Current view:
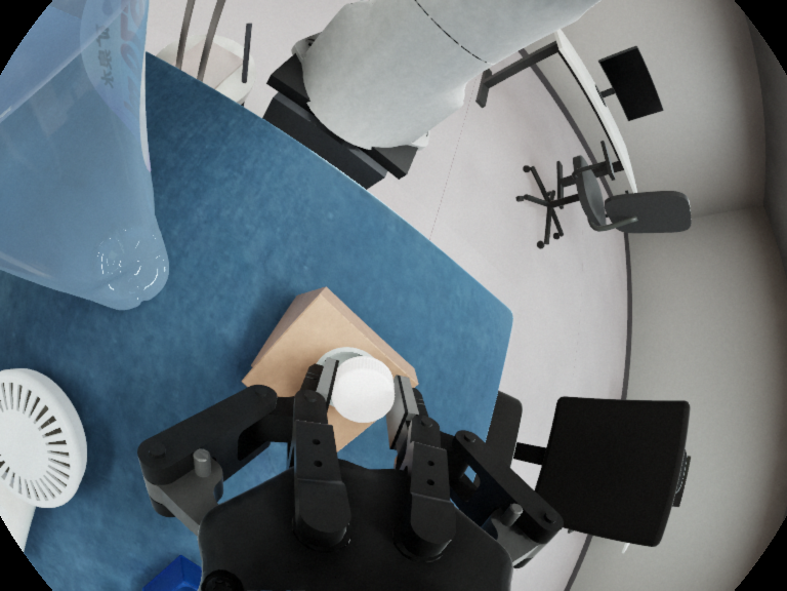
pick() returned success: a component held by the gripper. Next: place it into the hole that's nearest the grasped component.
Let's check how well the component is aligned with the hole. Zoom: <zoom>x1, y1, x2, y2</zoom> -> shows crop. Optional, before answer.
<zoom>280, 270, 450, 440</zoom>
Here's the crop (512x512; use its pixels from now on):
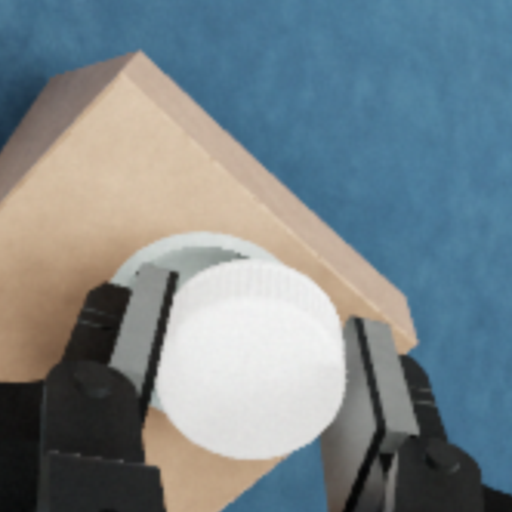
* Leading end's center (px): (251, 343)
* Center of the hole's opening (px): (206, 332)
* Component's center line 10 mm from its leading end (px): (250, 370)
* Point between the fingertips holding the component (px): (250, 357)
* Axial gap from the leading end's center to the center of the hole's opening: 20.4 mm
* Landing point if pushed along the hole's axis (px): (254, 294)
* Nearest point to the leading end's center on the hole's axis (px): (197, 383)
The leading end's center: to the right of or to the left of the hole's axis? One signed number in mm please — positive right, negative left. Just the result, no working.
8.5
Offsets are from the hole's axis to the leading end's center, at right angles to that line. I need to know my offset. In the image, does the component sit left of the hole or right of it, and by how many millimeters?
Right of it, 8.5 mm
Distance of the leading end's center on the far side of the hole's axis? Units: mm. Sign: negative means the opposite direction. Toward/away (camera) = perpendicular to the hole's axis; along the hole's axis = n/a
-9.7
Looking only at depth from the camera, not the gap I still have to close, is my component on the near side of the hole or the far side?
It's on the near side.
